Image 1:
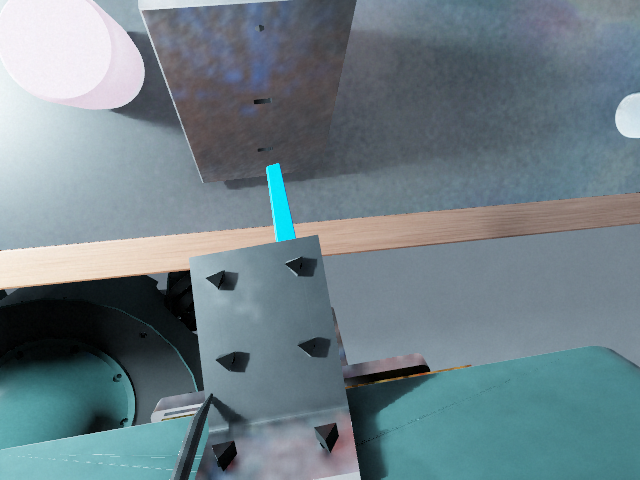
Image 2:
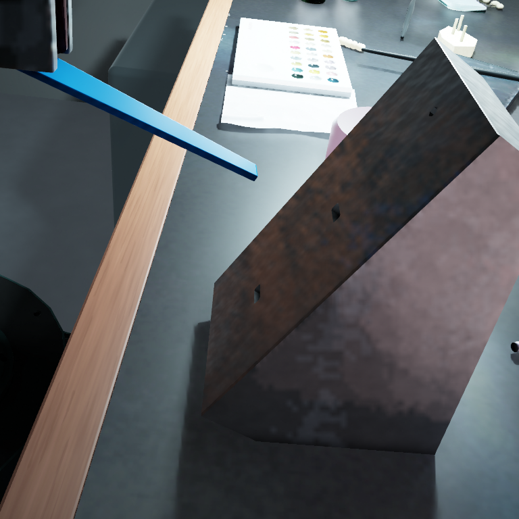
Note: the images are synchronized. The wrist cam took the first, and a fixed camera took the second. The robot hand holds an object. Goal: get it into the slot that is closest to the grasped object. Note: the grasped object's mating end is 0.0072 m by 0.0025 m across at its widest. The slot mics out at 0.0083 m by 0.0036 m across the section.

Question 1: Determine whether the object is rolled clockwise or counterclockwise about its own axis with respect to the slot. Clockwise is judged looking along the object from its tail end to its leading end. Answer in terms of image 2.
clockwise

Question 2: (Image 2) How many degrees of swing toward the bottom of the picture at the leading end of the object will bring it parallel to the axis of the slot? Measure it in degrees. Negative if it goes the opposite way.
6

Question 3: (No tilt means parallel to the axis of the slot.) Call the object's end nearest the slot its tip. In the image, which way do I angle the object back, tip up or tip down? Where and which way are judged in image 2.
Tip down

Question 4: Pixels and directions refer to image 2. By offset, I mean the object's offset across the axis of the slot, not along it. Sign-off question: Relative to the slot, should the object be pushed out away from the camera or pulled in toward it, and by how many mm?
In toward the camera, 1.5 mm

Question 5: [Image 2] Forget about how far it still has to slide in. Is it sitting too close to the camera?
No

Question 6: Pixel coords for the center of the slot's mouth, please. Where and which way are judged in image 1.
x=263, y=101

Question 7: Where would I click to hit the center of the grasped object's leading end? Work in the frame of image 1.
x=272, y=164

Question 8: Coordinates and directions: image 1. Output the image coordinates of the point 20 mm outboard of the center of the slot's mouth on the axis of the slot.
x=269, y=140

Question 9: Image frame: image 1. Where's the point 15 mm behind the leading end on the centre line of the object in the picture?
x=278, y=197

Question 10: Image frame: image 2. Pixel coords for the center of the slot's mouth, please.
x=335, y=212

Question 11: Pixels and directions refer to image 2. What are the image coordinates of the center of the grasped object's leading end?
x=256, y=173

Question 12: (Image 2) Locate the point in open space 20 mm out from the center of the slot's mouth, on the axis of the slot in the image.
x=288, y=181

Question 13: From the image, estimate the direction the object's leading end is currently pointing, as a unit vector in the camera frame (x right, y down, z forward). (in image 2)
[0.86, 0.39, 0.32]

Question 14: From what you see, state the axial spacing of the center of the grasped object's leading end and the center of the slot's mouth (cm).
2.97 cm

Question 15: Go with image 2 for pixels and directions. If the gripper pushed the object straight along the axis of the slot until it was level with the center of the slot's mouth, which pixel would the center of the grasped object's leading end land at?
x=328, y=219

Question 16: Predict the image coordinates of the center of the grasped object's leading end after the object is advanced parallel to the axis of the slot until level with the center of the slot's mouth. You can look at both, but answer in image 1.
x=263, y=106

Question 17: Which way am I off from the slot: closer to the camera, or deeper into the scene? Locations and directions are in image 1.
Deeper into the scene.

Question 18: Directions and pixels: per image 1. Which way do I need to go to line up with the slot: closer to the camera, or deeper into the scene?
Closer to the camera.
